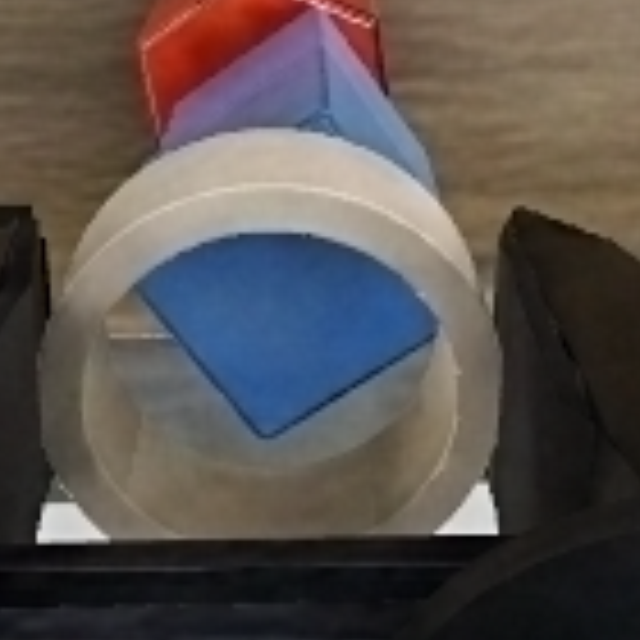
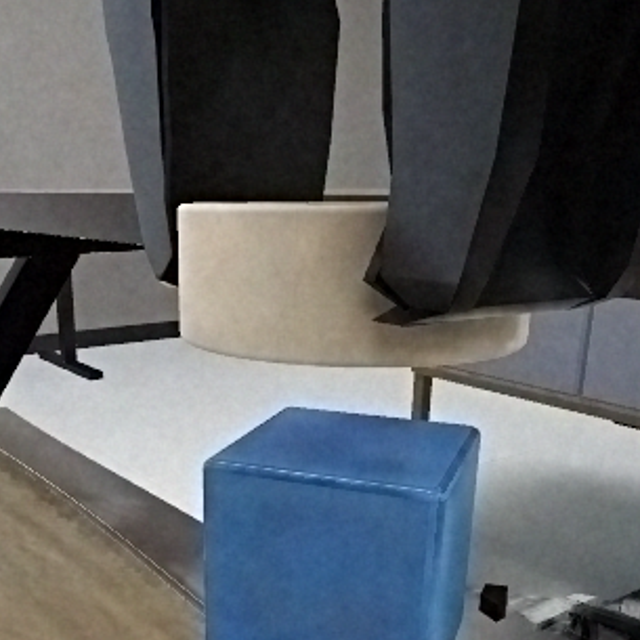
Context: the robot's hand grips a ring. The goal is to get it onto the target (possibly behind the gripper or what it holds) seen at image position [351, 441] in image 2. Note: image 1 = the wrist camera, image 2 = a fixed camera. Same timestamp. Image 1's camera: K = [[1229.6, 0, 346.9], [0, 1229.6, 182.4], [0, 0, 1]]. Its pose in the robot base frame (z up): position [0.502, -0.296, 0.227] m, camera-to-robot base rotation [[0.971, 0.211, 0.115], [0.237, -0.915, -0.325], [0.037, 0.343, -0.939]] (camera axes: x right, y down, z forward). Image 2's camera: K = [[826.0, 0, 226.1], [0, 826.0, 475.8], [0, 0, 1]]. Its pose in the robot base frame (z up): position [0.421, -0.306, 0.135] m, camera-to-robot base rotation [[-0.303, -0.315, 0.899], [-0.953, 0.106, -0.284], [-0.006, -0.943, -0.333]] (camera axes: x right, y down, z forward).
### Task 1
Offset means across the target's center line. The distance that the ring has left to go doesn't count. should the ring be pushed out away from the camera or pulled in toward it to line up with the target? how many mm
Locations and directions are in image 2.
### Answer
pushed out away from the camera, 3.1 mm

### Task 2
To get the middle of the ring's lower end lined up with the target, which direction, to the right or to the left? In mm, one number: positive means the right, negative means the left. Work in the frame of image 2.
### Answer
+0.9

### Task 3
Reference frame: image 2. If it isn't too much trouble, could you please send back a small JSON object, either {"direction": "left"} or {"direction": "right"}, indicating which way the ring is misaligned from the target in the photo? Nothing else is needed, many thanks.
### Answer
{"direction": "left"}

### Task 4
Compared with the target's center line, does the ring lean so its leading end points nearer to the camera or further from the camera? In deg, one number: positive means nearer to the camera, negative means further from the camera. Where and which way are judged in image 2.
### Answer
+0.9
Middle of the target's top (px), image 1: [293, 287]
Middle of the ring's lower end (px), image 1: [273, 324]
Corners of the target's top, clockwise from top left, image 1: [100, 257], [326, 105], [479, 317], [262, 451]
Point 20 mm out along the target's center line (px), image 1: [292, 377]
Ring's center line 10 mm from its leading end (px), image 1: [272, 375]
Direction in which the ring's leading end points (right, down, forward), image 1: [-0.05, -0.35, 0.93]
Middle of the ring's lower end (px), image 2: [348, 336]
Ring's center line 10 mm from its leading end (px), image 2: [352, 250]
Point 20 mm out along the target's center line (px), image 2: [358, 284]
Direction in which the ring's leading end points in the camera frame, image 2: [0.00, 0.95, 0.32]
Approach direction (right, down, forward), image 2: [0.01, 0.94, 0.33]
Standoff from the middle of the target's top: 14.1 mm
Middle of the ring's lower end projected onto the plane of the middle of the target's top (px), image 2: [343, 447]
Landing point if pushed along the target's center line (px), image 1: [276, 265]

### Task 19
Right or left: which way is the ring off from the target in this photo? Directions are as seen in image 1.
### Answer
It's off to the left.

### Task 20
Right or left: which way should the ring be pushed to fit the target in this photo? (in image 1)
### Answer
It should be pushed to the right.
